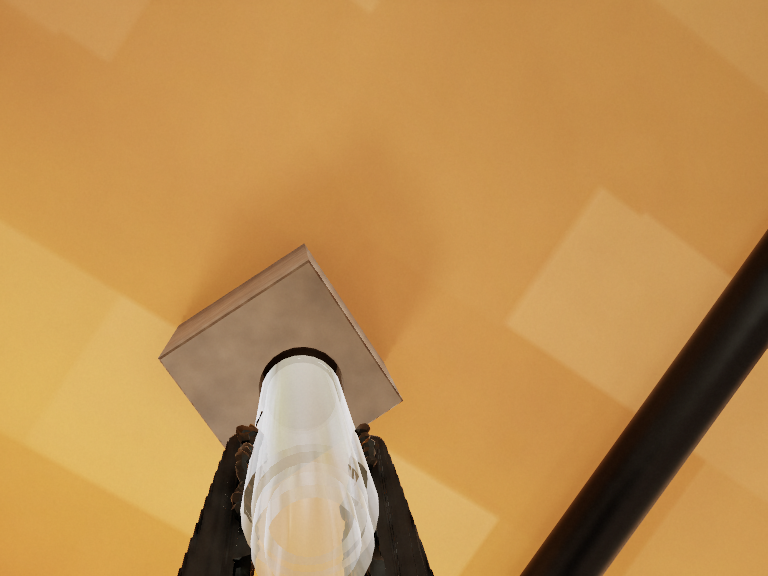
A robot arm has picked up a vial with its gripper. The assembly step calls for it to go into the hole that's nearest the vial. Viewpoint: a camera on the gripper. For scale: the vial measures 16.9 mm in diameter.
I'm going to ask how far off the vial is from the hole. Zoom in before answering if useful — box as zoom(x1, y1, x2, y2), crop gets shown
zoom(140, 186, 530, 576)
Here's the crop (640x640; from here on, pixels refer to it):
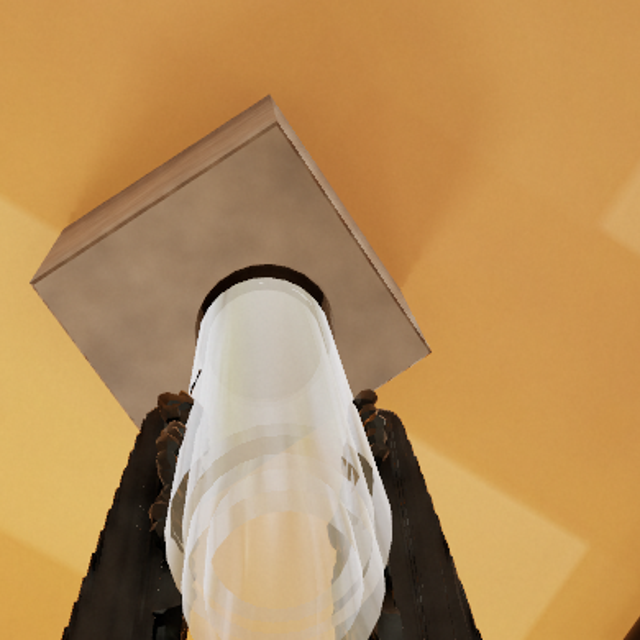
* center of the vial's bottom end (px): (264, 341)
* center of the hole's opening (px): (265, 332)
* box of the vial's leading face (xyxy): [198, 276, 330, 406]
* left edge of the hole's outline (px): (194, 339)
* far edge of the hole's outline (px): (271, 398)
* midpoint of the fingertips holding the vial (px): (272, 426)
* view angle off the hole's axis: 17°
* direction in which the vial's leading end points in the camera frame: [-0.13, -0.07, 0.99]
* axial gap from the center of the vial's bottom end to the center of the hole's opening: 25 mm
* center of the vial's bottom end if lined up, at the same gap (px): (270, 387)
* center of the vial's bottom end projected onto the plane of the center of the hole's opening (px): (260, 291)
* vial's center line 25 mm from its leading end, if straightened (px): (270, 409)
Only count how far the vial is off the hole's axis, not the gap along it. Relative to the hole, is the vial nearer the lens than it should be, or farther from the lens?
Nearer
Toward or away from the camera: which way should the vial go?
Away from the camera
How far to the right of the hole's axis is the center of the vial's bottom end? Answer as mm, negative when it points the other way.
0
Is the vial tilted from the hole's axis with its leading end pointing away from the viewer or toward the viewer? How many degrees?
away, 5°
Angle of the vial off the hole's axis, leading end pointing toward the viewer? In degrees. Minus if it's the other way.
-5
